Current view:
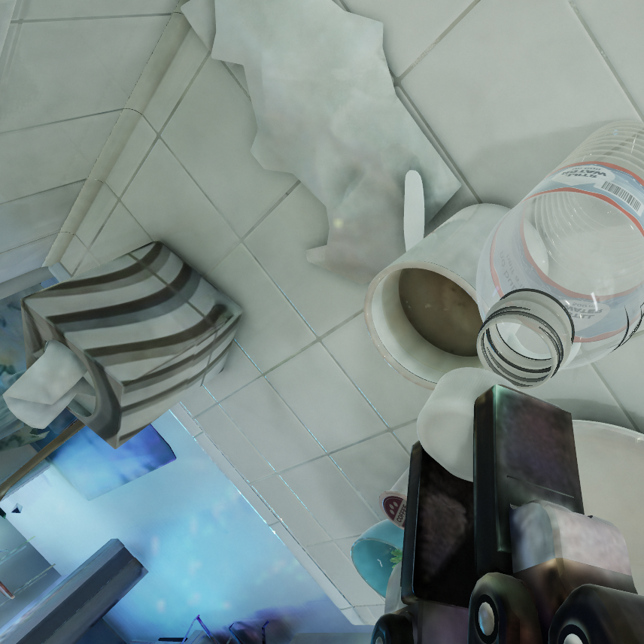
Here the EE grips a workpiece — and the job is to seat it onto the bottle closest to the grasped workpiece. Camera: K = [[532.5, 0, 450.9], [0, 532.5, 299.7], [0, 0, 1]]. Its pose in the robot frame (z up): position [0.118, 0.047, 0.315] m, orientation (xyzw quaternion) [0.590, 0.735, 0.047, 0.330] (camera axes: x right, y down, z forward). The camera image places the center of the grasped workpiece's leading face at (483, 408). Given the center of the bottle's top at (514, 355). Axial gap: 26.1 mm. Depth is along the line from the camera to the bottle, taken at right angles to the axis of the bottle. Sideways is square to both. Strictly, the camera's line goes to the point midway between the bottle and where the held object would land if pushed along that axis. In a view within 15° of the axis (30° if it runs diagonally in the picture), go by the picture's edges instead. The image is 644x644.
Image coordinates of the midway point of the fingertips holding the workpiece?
(485, 426)
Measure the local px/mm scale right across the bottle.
3.5
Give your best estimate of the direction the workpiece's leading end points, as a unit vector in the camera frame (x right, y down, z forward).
[0.39, -0.51, 0.77]
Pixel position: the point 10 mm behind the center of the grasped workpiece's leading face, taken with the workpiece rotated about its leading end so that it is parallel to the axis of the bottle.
(466, 435)
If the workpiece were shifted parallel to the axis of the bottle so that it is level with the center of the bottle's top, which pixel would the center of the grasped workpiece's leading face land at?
(518, 352)
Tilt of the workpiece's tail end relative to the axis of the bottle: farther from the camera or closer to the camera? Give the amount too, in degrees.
1.5° farther
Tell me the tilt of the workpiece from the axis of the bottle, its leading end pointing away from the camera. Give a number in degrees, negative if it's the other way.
-1.5
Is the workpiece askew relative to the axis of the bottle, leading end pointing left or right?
left
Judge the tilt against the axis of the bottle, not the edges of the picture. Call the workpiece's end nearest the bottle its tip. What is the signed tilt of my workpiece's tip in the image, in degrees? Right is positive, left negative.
-3.2°
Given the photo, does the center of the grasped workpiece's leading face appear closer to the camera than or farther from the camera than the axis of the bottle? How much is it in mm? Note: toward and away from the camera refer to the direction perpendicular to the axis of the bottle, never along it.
2 mm closer
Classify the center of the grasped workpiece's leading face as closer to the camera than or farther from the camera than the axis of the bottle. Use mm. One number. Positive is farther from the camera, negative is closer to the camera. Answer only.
-2
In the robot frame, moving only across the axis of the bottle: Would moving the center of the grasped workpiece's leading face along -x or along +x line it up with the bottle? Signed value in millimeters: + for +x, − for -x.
2
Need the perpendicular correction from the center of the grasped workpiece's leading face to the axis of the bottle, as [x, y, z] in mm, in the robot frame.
[1.7, -0.9, 0.0]
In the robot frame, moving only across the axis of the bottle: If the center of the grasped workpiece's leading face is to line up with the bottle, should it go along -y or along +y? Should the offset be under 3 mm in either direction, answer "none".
none
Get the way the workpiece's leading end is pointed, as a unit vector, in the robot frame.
[-0.04, -0.05, -1.00]
